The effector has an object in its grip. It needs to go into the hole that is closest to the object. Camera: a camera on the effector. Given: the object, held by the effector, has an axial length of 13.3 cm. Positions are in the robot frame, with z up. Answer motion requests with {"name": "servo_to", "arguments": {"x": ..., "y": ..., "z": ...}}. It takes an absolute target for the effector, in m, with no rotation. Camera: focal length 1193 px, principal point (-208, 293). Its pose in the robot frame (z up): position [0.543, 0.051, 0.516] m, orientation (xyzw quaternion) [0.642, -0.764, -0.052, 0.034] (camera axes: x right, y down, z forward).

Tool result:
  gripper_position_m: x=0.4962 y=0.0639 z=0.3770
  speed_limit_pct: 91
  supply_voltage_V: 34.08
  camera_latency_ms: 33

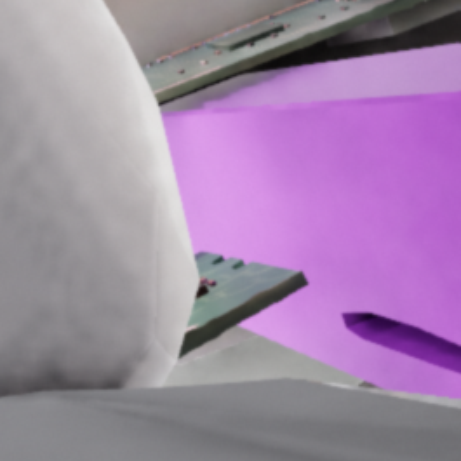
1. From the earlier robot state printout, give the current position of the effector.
x=0.4962 y=0.0639 z=0.3770
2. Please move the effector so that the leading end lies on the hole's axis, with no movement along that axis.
{"name": "servo_to", "arguments": {"x": 0.4833, "y": 0.0613, "z": 0.3843}}
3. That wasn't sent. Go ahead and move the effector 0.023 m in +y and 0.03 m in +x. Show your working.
Now at x=0.4962 y=0.0639 z=0.3770
Move by x=0.0300 y=0.0230 z=0.0000
x: 0.4962 + 0.0300 = 0.5262
y: 0.0639 + 0.0230 = 0.0869
z: 0.3770 + 0.0000 = 0.3770
Final answer: {"name": "servo_to", "arguments": {"x": 0.5262, "y": 0.0869, "z": 0.3770}}
